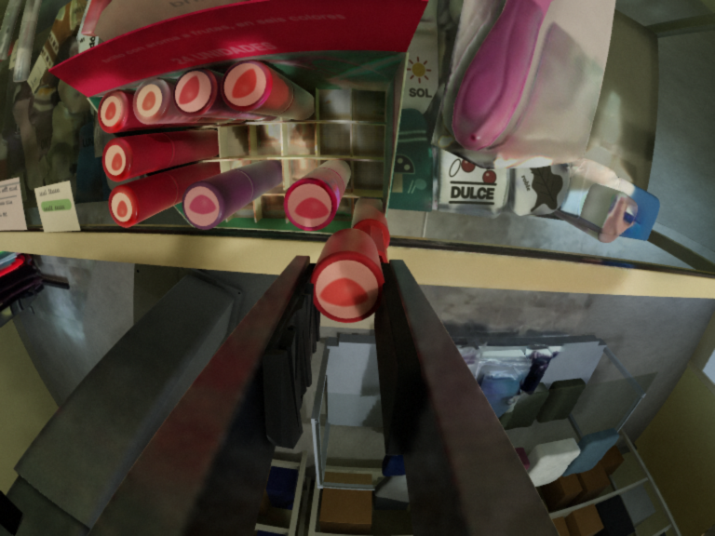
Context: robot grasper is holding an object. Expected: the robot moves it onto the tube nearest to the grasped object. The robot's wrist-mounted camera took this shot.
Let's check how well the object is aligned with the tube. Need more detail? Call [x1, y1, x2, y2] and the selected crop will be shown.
[260, 210, 430, 380]
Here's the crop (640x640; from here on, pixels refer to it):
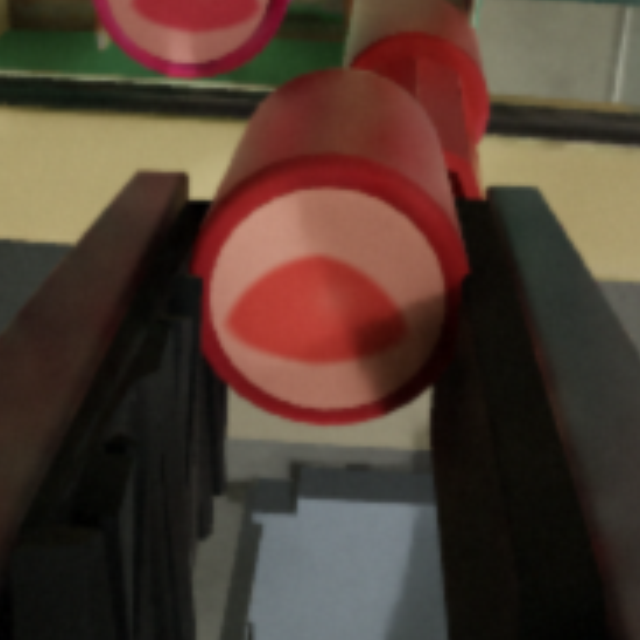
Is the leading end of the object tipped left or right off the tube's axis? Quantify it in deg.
Left, 1 deg
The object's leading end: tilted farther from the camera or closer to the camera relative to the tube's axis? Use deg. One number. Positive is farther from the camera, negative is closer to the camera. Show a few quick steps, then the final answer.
Leading end at (340, 168)
30 mm back along its center line: (327, 301)
If it were straight, that would be at (314, 356)
The difference has a component of 53.3 px closer to the camera
At about 14.81 px/mm, that's 53.3 / 14.81 = 3.6 mm
Its back end leans asin(3.6 / 30) = 7° that way, so its leading end points farther from the camera
Final answer: 7
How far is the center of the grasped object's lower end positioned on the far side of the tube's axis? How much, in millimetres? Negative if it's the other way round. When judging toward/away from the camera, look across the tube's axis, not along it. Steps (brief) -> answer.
Leading end at (340, 168), tube at (414, 208)
Gap along the axis ≈ 6.5 mm
Pushed straight on, it lands at (344, 141)
Its miss has a component of 62.8 px closer to the camera
Scale that way ≈ 10.54 px/mm
Offset = 62.8 / 10.54 = 6.0 mm
Final answer: -6.0
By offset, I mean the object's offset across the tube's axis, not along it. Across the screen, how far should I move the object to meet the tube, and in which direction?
6.5 mm to the right
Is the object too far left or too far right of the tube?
left
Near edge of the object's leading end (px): (344, 66)
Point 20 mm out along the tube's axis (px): (415, 316)
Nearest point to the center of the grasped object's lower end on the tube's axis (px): (414, 238)
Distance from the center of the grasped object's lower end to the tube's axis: 8.8 mm
